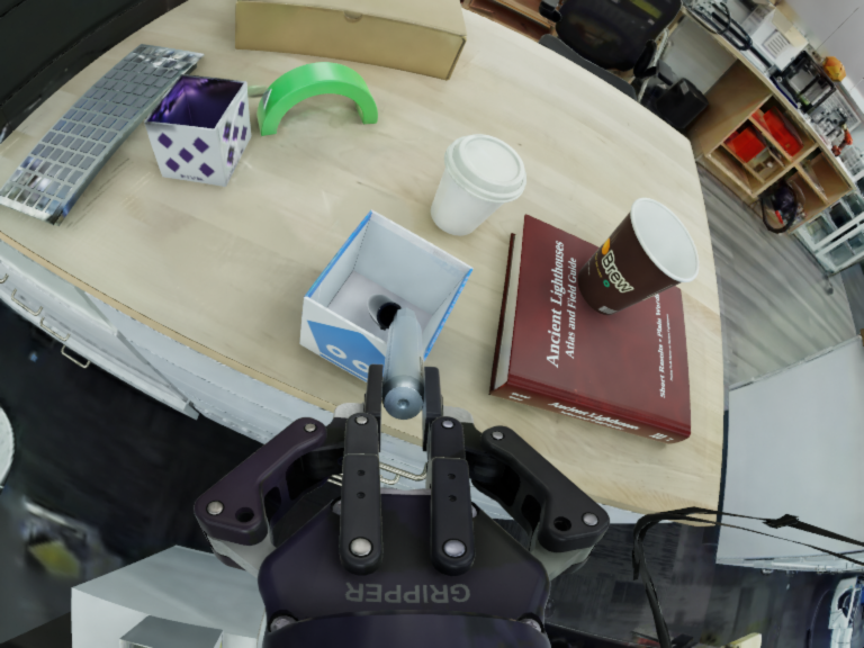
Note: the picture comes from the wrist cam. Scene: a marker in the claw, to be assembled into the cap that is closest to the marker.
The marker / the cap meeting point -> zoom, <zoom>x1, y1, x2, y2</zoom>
<zoom>370, 250, 490, 370</zoom>
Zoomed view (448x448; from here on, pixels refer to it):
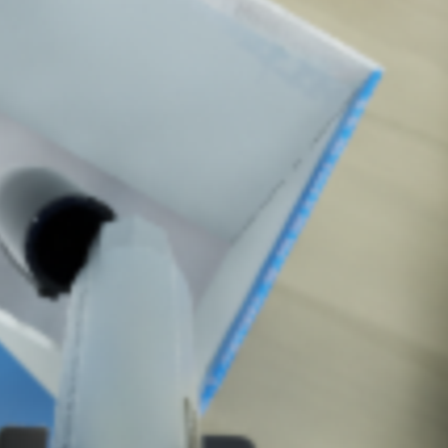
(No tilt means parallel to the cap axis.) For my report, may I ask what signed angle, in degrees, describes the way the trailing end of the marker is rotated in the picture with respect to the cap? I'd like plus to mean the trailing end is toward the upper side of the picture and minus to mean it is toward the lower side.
-3°
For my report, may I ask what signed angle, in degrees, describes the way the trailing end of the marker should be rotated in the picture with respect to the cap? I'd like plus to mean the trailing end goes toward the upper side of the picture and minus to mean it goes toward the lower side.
+3°
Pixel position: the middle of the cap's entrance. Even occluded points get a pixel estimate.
(75, 246)
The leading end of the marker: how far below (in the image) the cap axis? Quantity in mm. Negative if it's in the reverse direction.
-7.5
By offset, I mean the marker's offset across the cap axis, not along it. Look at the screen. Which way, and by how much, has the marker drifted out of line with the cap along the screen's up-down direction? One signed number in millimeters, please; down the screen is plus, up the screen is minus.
-7.5 mm
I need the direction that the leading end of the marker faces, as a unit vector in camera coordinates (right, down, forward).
[-0.05, -0.34, 0.94]
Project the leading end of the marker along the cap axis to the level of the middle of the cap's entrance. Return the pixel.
(78, 211)
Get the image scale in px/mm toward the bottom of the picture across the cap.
4.6
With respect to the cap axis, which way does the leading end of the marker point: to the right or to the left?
right
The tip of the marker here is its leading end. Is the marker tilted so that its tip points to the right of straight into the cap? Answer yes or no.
yes
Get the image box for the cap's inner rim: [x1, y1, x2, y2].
[34, 205, 115, 286]
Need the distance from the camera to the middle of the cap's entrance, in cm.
33.0 cm
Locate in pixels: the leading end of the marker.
(130, 256)
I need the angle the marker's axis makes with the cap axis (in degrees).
19 degrees
